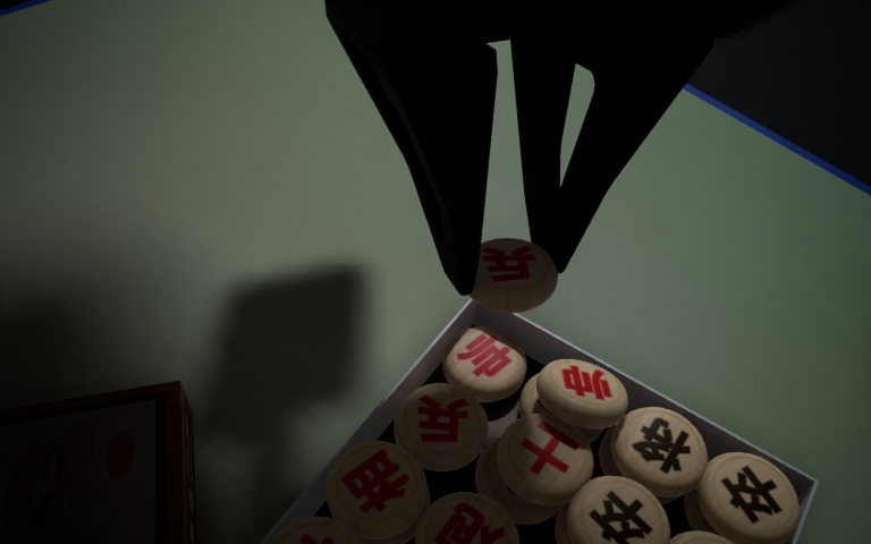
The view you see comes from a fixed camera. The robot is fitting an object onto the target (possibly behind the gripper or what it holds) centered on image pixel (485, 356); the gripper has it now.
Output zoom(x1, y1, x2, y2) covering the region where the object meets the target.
zoom(390, 220, 630, 460)
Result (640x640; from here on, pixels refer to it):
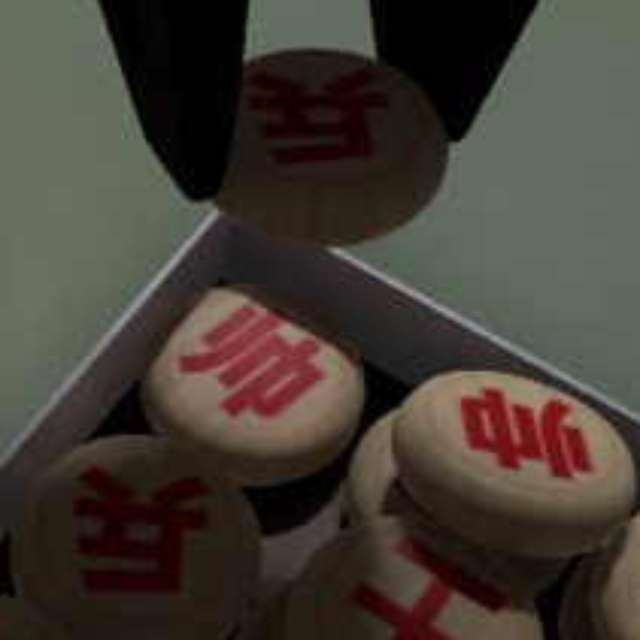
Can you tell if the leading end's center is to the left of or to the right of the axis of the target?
right
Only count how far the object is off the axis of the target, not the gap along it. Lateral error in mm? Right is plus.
2.4 mm
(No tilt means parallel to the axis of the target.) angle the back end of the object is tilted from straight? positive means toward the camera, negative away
-8°
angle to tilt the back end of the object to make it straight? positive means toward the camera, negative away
+8°
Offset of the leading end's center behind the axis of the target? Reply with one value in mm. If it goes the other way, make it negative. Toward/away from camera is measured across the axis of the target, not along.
0.6
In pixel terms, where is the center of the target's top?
[255, 363]
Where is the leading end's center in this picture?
[314, 174]
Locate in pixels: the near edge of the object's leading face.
[297, 256]
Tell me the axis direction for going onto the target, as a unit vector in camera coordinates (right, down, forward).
[-0.05, 0.65, 0.76]
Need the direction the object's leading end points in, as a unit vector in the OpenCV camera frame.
[0.00, 0.76, 0.65]
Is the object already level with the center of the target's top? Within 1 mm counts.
no
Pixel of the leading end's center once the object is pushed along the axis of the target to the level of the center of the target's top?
[276, 363]
